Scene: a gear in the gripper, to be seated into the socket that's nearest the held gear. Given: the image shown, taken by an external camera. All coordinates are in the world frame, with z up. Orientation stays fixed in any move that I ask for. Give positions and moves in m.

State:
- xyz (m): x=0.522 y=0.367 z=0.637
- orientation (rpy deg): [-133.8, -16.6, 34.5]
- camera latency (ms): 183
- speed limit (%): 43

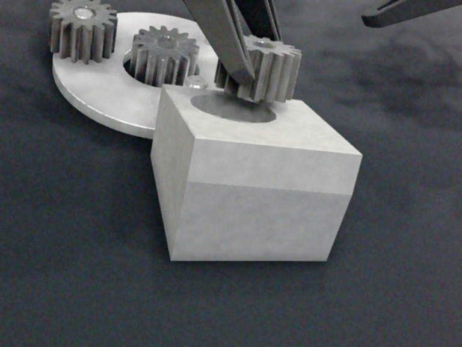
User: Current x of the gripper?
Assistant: 0.522
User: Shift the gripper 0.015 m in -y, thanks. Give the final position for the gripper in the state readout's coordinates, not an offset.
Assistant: x=0.522 y=0.352 z=0.637
